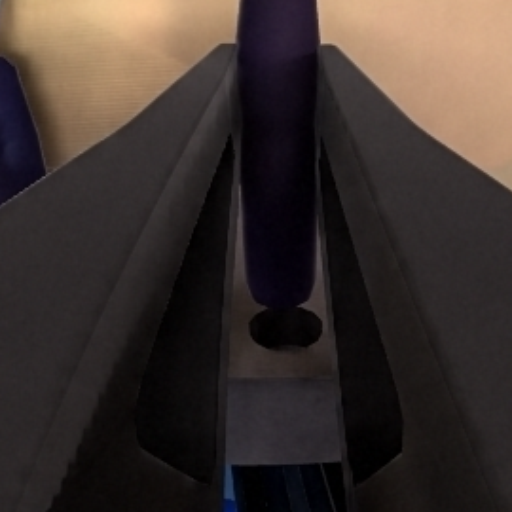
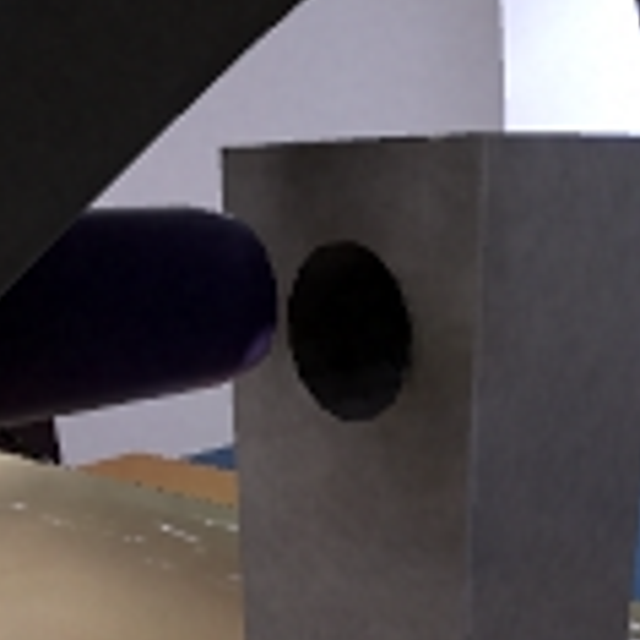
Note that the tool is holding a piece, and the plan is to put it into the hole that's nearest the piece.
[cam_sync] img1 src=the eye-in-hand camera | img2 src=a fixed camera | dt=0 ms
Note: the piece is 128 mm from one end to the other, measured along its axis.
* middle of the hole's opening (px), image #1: (285,327)
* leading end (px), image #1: (281,295)
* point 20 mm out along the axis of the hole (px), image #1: (282,244)
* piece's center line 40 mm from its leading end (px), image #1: (277,83)
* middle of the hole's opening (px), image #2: (345,333)
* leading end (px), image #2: (241,293)
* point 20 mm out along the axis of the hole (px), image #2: (145,368)
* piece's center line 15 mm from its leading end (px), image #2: (60,319)
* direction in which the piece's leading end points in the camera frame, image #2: [0.74, -0.25, 0.62]
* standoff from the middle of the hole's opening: 11.4 mm
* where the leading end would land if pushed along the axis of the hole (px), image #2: (349,279)
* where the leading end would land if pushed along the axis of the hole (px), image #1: (283,341)

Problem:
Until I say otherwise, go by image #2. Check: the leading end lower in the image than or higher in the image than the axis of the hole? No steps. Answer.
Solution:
higher

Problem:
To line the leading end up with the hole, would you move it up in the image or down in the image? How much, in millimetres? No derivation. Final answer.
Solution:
down, 4.3 mm

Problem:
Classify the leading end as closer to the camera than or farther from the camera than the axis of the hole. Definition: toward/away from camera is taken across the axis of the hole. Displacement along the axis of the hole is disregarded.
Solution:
closer

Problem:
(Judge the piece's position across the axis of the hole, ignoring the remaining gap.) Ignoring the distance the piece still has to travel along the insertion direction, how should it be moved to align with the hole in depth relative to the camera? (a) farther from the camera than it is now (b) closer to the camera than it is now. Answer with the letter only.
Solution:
a

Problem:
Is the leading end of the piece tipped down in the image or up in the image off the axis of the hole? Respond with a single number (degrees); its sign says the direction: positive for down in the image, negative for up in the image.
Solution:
-1
